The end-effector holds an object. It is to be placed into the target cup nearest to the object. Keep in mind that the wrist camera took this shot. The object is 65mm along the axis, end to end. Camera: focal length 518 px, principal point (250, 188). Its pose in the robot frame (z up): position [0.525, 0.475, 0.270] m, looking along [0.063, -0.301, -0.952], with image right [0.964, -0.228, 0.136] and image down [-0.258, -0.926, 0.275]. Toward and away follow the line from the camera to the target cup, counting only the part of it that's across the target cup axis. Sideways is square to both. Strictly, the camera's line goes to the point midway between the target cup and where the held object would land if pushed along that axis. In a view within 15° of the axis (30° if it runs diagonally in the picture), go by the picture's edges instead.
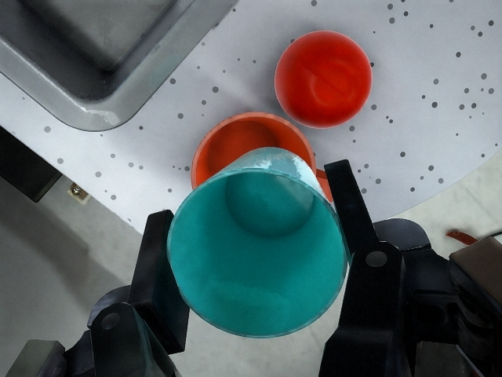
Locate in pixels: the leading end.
(270, 193)
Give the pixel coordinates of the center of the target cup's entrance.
(254, 175)
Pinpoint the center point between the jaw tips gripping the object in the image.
(256, 208)
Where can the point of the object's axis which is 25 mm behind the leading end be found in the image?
(266, 212)
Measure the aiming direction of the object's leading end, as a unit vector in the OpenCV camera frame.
[0.09, -0.25, 0.96]
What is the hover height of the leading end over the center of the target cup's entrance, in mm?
37
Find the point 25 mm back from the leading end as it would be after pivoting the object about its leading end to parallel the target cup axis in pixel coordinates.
(282, 214)
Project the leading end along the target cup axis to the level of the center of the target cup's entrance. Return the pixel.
(256, 170)
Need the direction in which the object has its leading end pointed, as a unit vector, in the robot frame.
[0.21, -0.08, -0.97]
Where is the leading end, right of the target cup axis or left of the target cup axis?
right
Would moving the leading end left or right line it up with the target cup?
left
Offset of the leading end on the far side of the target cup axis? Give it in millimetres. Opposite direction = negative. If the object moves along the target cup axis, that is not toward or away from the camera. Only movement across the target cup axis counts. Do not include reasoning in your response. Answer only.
-2
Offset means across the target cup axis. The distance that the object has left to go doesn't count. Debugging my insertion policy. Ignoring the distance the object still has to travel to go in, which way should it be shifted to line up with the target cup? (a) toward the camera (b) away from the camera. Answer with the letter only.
b
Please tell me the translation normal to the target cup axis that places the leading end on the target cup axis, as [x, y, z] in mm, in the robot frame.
[-1.3, -2.4, 0.0]
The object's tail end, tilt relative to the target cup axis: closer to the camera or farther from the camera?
closer
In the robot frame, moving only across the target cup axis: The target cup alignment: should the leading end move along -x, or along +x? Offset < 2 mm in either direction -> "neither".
neither
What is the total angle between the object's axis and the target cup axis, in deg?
13
